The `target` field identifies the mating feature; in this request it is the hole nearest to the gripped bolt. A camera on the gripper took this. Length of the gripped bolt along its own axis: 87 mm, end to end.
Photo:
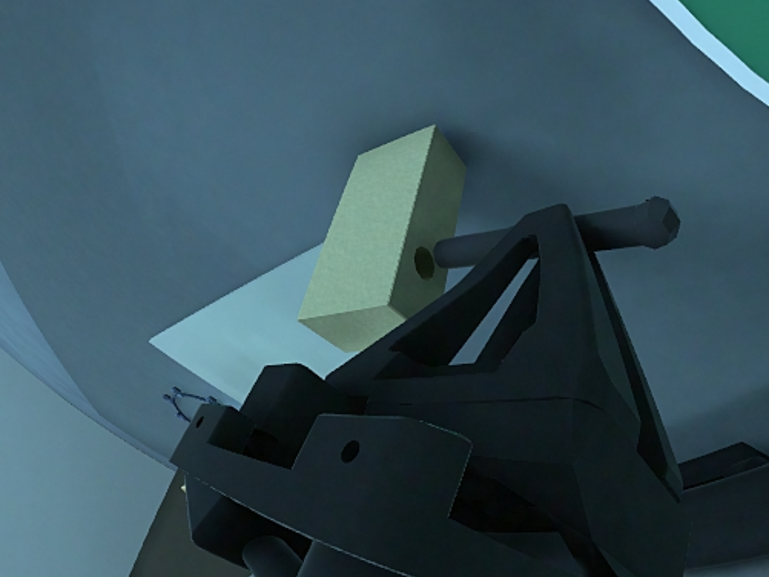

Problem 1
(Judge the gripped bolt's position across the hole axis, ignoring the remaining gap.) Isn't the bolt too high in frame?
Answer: Yes

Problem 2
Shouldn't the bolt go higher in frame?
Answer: No

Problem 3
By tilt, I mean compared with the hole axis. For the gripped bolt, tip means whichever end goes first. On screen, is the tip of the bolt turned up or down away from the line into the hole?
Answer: up

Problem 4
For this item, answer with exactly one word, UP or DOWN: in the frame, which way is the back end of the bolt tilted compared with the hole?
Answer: DOWN

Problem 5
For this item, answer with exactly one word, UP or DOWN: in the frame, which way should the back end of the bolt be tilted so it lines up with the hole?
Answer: UP

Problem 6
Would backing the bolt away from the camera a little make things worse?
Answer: Yes

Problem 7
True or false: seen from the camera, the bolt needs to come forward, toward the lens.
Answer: True

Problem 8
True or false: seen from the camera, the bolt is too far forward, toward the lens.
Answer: False

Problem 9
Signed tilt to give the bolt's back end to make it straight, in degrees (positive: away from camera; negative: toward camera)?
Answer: +17°

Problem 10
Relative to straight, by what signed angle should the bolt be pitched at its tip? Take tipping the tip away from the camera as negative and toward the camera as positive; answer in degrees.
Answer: +17°

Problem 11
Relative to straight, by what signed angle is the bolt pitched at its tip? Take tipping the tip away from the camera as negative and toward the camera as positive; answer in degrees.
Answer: -17°
